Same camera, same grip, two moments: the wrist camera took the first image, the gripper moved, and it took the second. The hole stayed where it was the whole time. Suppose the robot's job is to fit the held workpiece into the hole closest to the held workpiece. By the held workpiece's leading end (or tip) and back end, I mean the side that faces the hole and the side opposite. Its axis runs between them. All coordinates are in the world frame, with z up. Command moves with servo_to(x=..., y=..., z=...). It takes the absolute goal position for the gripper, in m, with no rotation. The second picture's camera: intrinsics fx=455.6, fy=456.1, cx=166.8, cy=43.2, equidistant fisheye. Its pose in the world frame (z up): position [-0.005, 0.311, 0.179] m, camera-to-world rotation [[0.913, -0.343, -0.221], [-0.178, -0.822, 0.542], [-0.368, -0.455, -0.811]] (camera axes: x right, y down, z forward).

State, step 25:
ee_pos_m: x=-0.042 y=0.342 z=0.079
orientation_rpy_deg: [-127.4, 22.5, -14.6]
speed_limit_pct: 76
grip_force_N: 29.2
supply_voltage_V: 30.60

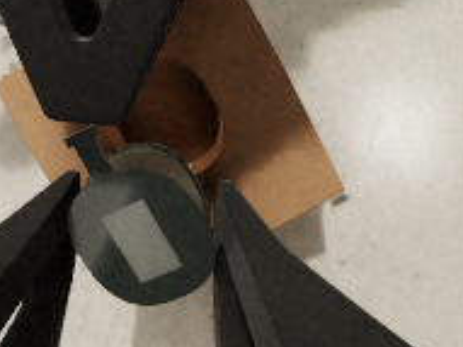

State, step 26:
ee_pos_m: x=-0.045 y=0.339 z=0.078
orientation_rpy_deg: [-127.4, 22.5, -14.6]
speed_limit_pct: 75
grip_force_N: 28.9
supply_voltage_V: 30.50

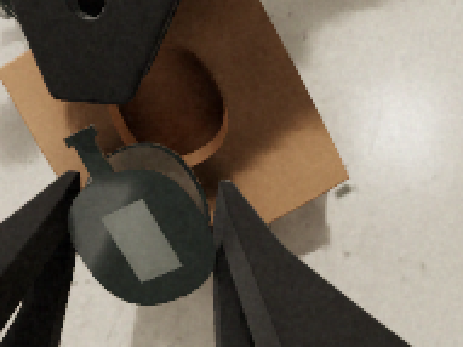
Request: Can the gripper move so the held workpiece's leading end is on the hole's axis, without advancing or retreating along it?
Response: servo_to(x=-0.033, y=0.356, z=0.088)
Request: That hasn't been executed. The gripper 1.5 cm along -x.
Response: servo_to(x=-0.060, y=0.339, z=0.078)
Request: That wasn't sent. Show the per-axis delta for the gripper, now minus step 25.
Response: x=-0.003 y=-0.003 z=-0.001
